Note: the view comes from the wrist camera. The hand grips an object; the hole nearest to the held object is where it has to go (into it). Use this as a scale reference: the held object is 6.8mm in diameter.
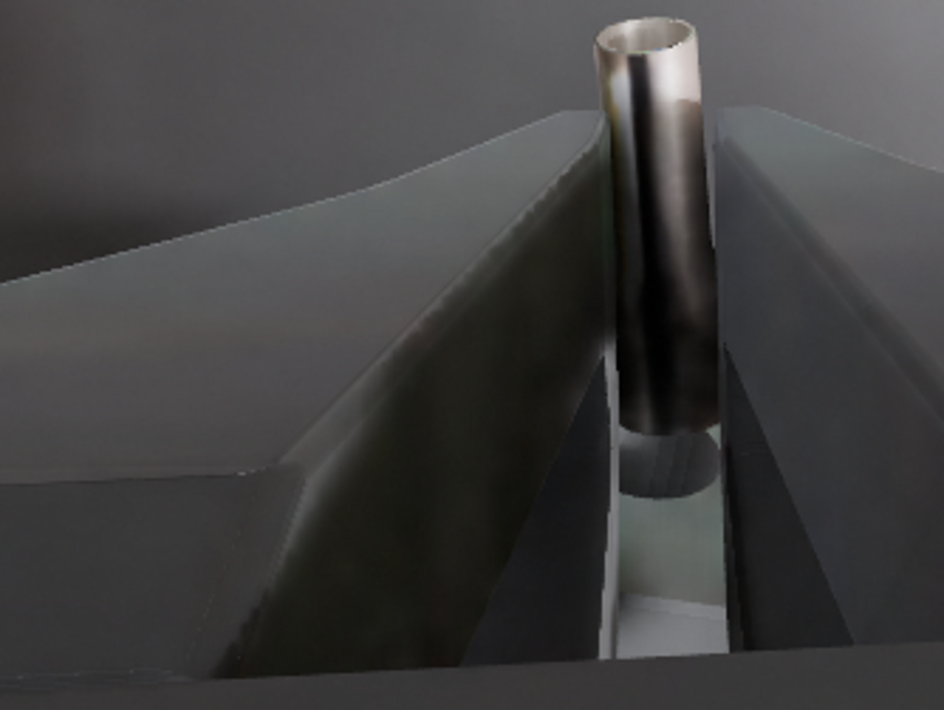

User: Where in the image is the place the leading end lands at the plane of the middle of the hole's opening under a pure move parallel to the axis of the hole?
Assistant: [648, 521]

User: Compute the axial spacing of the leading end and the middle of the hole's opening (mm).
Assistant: 7.7 mm

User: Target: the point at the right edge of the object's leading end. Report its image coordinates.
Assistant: [740, 399]

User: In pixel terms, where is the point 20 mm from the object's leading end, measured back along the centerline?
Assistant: [645, 48]

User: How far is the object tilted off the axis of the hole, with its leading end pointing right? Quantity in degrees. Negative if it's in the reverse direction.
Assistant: +15

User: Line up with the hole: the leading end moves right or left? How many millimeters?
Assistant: Left, 1.1 mm

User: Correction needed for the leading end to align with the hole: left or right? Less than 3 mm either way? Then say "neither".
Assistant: neither

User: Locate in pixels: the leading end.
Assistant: [675, 401]

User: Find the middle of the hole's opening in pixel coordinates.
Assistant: [644, 449]

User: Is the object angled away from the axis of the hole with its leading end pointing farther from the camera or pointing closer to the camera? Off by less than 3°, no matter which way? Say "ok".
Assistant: ok

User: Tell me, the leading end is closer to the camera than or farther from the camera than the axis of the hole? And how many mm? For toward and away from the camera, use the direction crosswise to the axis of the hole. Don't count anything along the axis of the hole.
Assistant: Closer, 6.4 mm

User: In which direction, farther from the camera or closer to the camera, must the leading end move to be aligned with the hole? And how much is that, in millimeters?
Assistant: Farther, 6.4 mm
